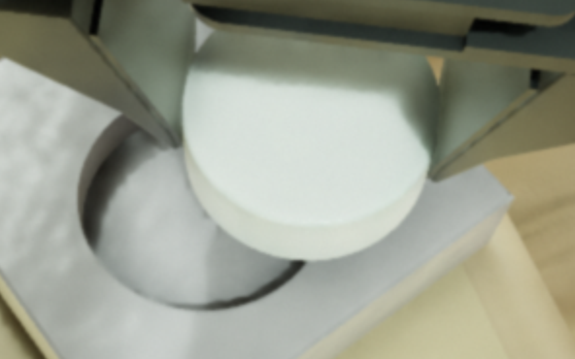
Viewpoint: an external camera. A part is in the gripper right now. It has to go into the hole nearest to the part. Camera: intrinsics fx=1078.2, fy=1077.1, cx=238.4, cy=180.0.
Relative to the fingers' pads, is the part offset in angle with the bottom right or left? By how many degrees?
0°
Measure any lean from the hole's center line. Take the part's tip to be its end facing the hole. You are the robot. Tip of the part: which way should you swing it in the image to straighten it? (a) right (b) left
b
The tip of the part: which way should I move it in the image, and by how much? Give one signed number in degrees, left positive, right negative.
2°
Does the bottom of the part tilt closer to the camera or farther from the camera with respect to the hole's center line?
farther
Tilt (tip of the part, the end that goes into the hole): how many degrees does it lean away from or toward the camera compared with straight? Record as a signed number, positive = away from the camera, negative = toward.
5°
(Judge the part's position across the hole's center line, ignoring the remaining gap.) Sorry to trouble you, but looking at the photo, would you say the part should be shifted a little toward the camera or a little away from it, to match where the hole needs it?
toward
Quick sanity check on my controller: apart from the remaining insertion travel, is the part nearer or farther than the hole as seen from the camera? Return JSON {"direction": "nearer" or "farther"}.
{"direction": "farther"}
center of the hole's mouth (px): (203, 192)
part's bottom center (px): (306, 145)
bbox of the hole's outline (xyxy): [77, 87, 328, 310]
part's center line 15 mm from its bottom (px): (310, 108)
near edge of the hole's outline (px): (188, 310)
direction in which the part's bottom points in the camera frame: [0.01, 0.39, 0.92]
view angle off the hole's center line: 27°
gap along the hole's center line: 8.3 mm
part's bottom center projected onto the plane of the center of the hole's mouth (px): (302, 167)
